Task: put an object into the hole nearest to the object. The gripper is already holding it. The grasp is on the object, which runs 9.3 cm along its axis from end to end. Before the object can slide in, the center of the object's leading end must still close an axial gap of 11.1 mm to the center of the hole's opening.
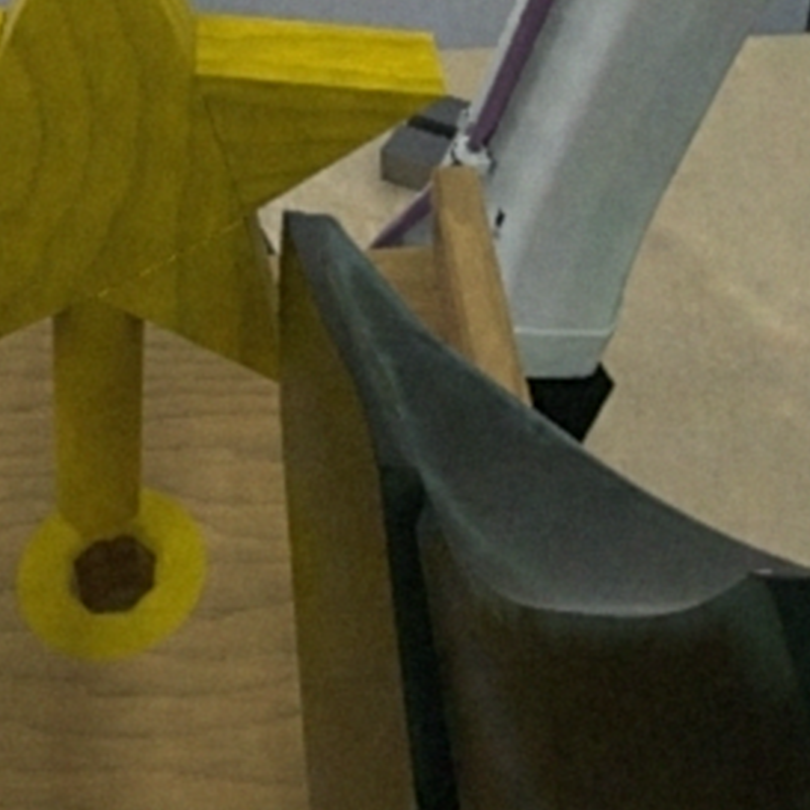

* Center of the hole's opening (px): [112, 568]
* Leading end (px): [99, 513]
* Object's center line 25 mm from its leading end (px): [99, 366]
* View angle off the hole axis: 35°
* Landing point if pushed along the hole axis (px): [110, 569]
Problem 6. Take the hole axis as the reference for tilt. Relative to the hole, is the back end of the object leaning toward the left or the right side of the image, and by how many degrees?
Toward the right side, 7 degrees
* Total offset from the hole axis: 0.2 mm
